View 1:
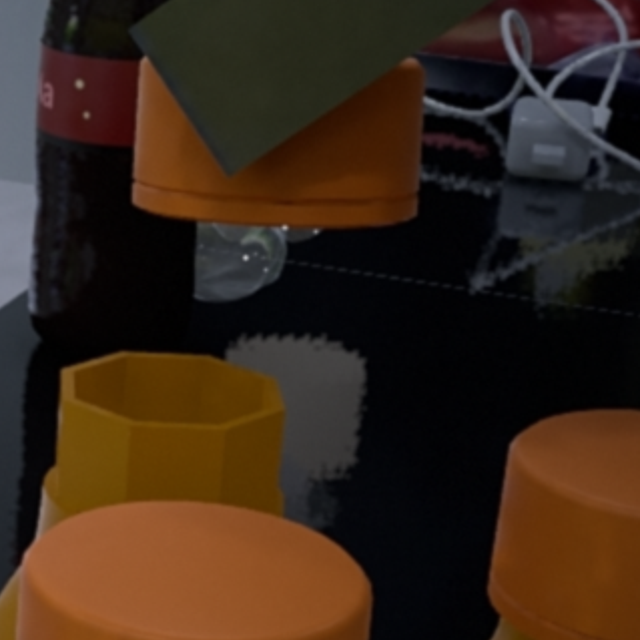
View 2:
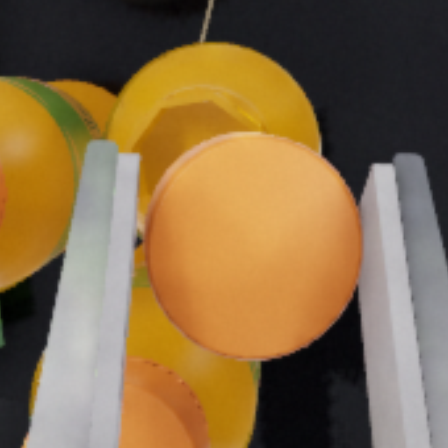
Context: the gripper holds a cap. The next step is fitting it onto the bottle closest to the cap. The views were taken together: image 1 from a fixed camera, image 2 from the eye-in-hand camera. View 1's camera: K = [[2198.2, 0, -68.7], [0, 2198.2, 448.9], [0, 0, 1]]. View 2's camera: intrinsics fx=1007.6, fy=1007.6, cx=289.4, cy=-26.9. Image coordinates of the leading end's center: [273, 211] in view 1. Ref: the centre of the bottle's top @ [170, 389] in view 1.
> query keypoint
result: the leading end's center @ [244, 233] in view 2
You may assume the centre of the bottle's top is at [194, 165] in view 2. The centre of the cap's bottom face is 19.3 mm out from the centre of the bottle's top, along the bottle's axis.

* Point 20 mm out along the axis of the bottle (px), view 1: [183, 220]
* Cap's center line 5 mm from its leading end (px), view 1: [275, 167]
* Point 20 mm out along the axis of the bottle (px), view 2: [183, 174]
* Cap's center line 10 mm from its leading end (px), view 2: [251, 240]
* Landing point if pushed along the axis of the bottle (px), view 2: [249, 218]
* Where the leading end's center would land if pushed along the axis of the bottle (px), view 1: [258, 369]

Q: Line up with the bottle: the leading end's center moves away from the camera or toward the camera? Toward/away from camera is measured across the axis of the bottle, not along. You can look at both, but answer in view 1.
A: Toward

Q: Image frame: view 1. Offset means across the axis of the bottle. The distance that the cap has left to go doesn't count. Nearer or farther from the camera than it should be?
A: farther

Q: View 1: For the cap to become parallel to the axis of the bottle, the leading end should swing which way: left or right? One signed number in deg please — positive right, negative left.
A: -2

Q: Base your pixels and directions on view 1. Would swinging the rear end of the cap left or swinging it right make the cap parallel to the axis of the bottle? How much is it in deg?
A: 2° right

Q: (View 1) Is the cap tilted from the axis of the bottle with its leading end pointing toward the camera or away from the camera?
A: Toward

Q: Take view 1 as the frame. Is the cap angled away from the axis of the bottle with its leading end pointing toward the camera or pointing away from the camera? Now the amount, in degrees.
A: 8° toward

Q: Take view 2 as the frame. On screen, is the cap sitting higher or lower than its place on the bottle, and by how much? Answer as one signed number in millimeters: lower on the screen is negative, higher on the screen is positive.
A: -9 mm

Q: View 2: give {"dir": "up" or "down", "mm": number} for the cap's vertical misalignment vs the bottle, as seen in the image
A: {"dir": "down", "mm": 9}

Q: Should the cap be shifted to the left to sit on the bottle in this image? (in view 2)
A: Yes

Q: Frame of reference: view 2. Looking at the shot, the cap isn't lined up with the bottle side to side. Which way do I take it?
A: Left
